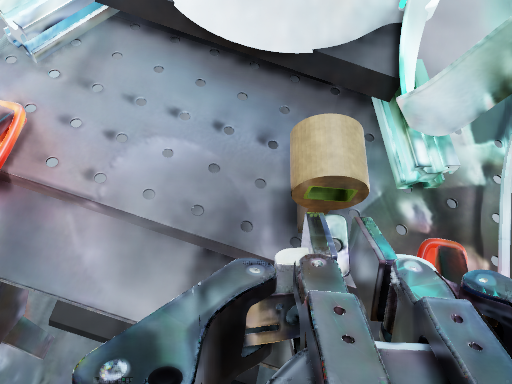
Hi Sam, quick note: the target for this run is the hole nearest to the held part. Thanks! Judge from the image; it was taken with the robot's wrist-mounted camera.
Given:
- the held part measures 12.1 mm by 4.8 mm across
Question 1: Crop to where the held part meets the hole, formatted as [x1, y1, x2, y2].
[280, 150, 380, 250]
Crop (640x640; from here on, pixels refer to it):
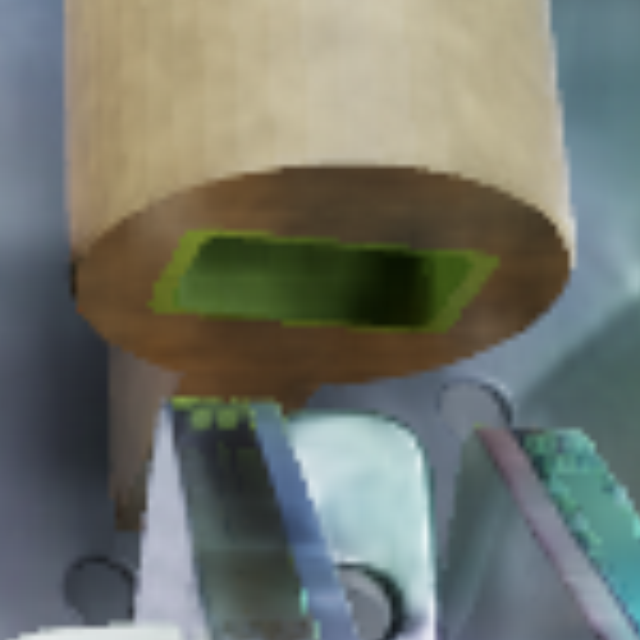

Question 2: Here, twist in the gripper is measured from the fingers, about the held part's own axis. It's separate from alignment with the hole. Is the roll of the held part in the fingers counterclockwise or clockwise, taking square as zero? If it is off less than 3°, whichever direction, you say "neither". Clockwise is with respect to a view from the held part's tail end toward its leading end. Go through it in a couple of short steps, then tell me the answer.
Across its leading end, its midline runs from [246, 422] to [410, 417]
Square in the fingers, that would run from [247, 418] to [408, 421]
So it's rolled about 7° counterclockwise
Answer: counterclockwise

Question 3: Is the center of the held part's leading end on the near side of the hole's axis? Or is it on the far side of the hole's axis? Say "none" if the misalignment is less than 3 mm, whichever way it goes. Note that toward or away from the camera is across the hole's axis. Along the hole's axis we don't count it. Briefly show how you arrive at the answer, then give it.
Leading end at [328, 419], hole at [319, 283]
Gap along the axis ≈ 8.5 mm
Pushed straight in, it lands at [320, 299]
Its miss has a component of 16.1 px to the far side
Scale that way ≈ 6.98 px/mm
Offset = 16.1 / 6.98 = 2.3 mm
Answer: none

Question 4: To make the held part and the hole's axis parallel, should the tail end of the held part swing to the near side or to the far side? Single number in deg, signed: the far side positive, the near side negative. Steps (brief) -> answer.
If it were straight, the held part would be seen about 66° from end-on
It's seen about 72° from end-on
Its tail end leans 72 - 66 = 6° to the far side, so its leading end points to the near side
Answer: -6
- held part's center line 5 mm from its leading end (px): [332, 495]
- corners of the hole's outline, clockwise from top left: [206, 234], [480, 258], [426, 330], [165, 307]
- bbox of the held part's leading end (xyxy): [244, 405, 413, 433]
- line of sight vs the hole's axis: 63°
